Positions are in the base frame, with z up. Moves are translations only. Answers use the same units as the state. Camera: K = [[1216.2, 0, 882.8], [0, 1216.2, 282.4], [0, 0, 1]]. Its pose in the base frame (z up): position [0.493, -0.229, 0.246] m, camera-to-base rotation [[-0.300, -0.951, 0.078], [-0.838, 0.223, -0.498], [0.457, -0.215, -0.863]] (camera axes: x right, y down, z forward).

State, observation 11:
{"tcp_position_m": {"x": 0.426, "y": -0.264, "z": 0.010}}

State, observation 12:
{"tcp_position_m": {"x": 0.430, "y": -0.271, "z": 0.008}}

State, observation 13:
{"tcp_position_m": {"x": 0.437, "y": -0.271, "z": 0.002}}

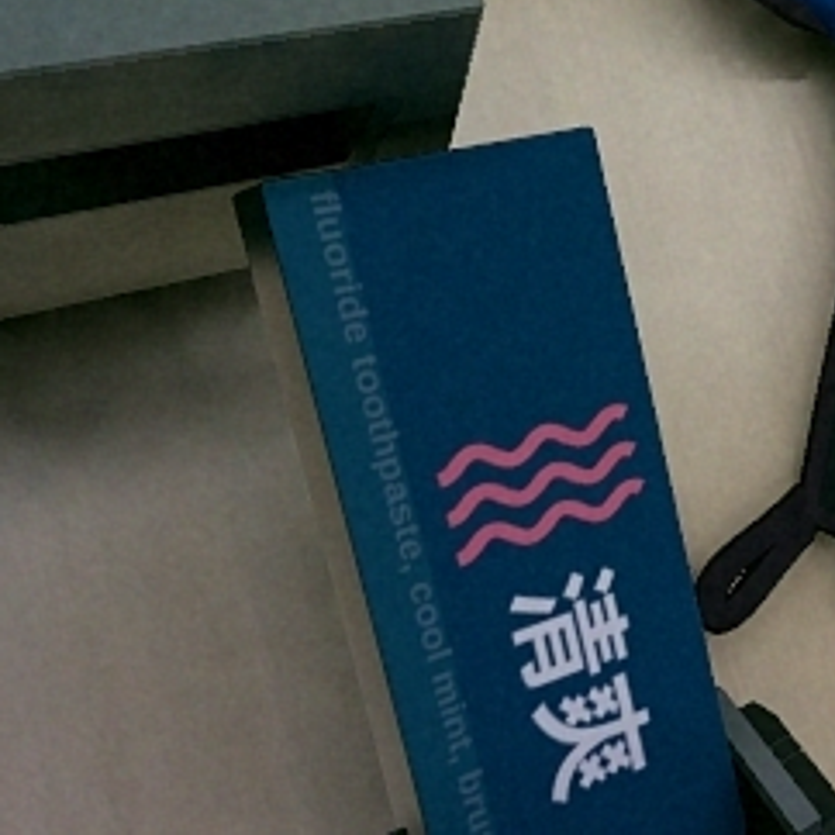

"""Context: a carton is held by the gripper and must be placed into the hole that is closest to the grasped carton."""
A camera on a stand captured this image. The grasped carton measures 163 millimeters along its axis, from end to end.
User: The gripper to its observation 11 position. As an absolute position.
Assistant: {"x": 0.426, "y": -0.264, "z": 0.010}
